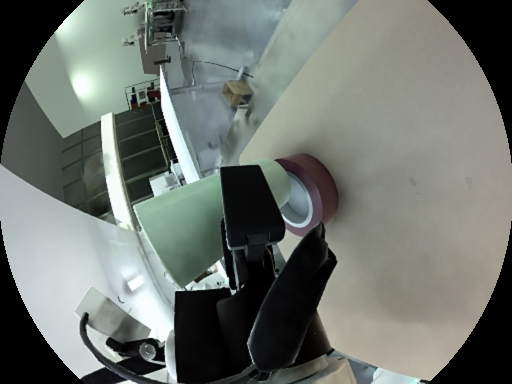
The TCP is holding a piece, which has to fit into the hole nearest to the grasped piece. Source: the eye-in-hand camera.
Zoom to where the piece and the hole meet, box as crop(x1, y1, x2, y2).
crop(130, 50, 370, 290)
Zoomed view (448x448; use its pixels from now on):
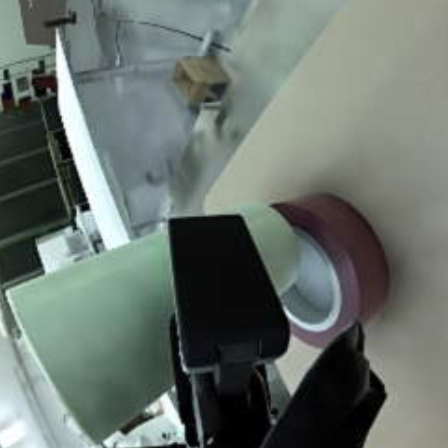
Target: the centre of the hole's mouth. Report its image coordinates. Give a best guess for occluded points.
(296, 280)
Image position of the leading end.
(264, 246)
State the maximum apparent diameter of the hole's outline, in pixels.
99 px
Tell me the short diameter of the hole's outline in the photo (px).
58 px
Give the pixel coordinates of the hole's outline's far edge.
(272, 288)
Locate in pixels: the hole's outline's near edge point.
(327, 268)
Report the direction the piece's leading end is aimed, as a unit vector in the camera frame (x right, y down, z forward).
[0.71, -0.41, 0.58]
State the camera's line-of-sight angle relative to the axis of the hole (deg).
55°
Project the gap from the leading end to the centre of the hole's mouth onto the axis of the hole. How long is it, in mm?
17.4 mm
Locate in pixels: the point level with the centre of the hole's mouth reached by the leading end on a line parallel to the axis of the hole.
(282, 238)
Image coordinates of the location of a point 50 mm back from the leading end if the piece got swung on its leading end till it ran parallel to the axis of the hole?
(202, 272)
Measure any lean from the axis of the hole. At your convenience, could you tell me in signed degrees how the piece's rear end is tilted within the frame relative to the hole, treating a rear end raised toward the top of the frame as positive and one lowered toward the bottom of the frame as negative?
-6°
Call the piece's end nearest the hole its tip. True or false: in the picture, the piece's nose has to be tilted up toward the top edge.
False
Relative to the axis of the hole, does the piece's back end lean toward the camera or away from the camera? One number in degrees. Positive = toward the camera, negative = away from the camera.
+8
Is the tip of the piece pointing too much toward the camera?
No
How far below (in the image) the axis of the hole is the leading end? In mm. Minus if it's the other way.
-31.9
